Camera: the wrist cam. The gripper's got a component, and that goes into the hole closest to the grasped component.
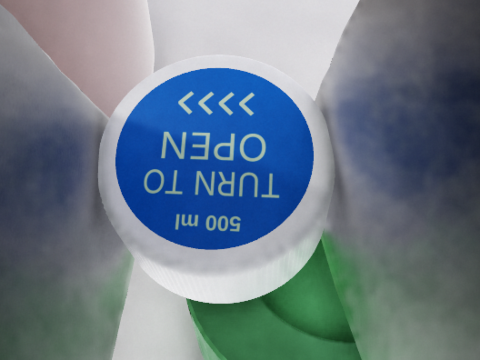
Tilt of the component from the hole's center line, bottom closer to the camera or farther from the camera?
farther
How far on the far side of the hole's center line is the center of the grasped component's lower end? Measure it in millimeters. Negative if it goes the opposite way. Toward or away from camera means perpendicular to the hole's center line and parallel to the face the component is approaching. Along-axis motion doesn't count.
-2.0
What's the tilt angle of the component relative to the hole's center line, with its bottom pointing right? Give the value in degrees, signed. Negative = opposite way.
-3
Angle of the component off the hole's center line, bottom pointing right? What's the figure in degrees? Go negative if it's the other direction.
-3
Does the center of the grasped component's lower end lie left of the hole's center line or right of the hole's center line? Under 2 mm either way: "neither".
left
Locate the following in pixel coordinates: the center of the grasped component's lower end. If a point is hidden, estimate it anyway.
[221, 198]
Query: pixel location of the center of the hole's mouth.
[343, 252]
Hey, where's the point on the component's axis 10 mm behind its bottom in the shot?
[217, 172]
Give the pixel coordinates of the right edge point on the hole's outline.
[445, 247]
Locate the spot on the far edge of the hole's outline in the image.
[333, 179]
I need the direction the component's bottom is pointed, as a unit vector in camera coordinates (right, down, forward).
[0.09, 0.42, 0.90]
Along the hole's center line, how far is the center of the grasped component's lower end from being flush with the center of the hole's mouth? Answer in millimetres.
17.4 mm
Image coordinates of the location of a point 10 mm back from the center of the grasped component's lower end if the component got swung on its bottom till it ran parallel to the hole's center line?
[213, 150]
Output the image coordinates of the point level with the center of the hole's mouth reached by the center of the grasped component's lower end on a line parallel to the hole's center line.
[233, 267]
